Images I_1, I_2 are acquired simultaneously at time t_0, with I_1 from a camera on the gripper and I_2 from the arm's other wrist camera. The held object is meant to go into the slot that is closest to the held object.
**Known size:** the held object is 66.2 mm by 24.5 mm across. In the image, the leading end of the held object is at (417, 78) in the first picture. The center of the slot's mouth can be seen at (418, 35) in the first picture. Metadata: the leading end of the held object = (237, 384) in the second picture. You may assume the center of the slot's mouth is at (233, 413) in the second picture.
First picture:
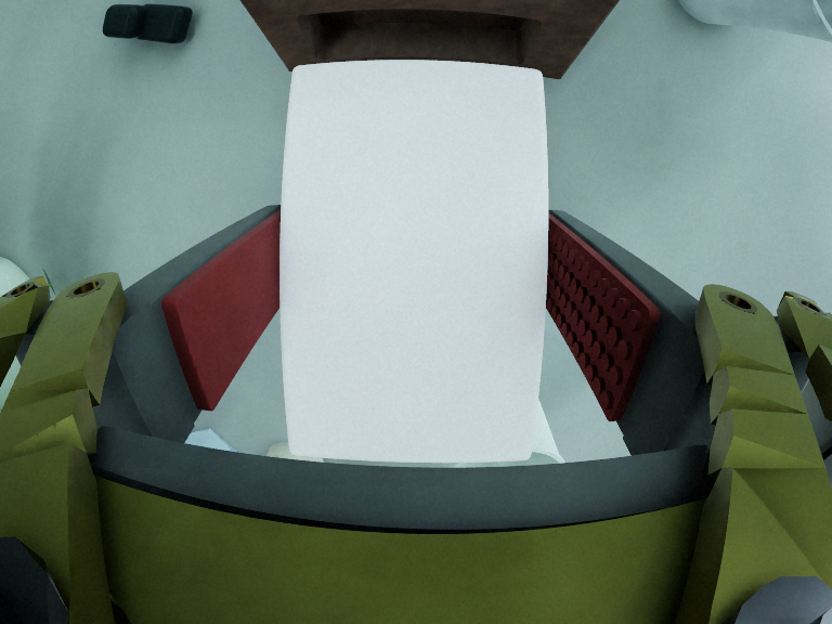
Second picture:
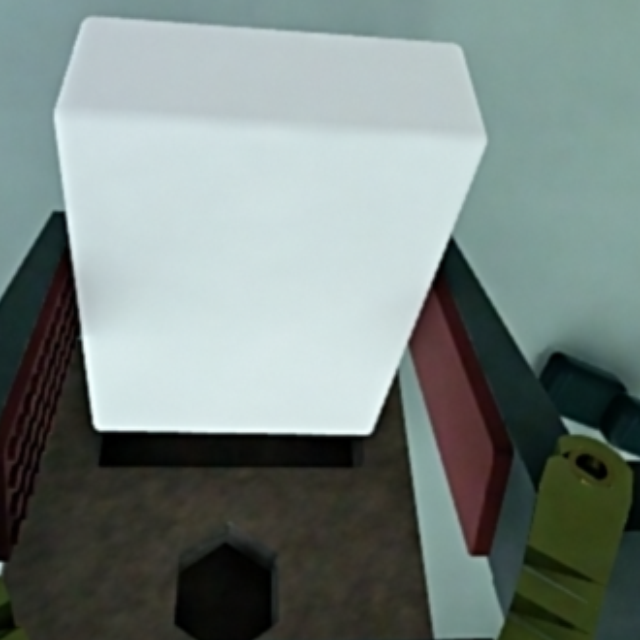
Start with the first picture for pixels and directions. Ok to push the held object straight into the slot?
Yes. It's lined up and straight, so slide it straight in.
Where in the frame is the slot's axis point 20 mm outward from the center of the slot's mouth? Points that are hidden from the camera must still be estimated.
(416, 90)
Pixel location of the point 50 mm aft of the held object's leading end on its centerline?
(413, 250)
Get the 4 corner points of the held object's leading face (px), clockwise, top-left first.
(291, 63), (543, 67), (521, 102), (314, 99)
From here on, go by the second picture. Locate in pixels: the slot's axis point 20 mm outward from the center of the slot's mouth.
(239, 377)
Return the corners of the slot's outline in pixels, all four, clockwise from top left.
(108, 362), (356, 367), (365, 467), (91, 466)
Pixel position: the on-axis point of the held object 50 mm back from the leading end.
(252, 269)
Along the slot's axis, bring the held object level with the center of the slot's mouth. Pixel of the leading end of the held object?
(233, 411)
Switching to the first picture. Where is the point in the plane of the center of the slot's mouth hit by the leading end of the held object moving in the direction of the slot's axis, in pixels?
(419, 35)
